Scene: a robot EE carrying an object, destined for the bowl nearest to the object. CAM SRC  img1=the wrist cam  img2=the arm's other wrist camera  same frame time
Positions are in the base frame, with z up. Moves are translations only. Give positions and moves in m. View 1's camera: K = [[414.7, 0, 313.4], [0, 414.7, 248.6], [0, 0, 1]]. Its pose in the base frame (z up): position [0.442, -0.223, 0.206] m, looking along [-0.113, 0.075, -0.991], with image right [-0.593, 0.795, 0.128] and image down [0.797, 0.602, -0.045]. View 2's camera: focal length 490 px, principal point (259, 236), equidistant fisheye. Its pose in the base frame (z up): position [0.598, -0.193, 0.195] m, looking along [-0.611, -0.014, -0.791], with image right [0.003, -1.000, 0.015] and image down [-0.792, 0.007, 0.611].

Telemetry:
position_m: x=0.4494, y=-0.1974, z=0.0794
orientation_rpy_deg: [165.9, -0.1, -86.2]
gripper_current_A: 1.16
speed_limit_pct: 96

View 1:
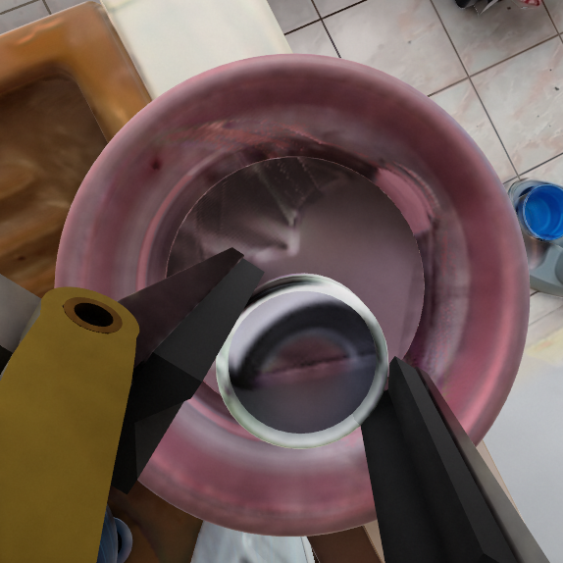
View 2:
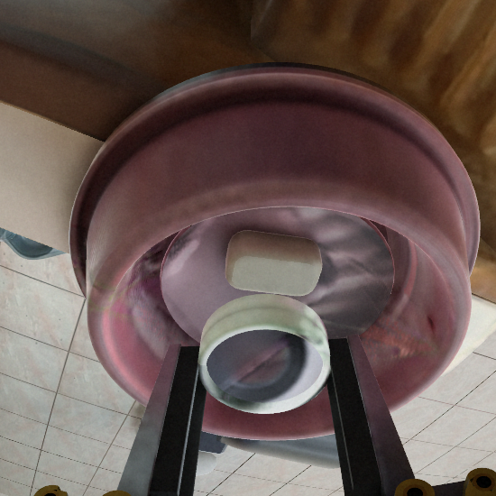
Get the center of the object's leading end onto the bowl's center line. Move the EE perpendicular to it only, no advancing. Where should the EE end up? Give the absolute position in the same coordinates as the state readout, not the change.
x=0.4307, y=-0.2054, z=0.0794
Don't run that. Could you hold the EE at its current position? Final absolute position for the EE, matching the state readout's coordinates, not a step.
x=0.4494, y=-0.1974, z=0.0794
